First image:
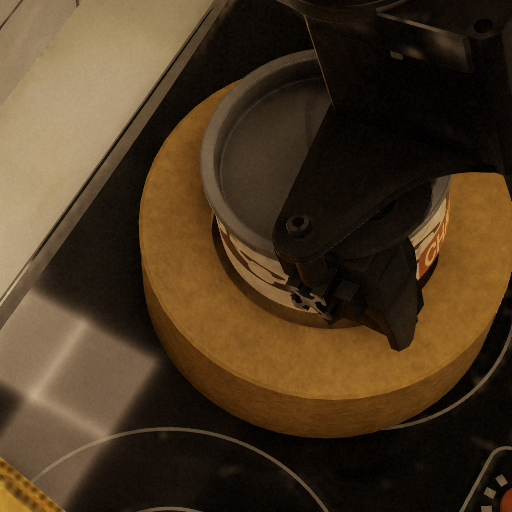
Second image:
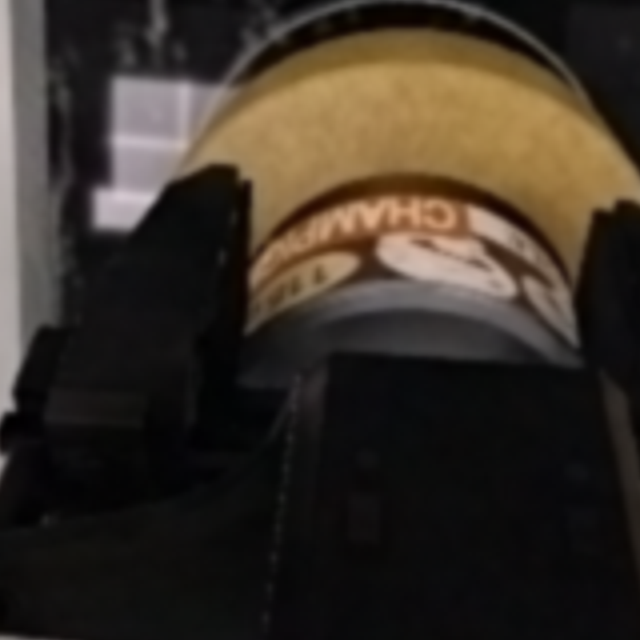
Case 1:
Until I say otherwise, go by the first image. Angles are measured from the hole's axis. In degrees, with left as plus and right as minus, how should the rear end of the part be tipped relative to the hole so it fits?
-8°
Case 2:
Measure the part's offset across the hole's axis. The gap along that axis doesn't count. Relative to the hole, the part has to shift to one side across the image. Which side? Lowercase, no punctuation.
left
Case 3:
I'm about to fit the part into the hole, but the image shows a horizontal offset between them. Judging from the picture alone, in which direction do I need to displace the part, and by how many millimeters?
Left, 1 mm.
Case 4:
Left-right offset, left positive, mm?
-1 mm
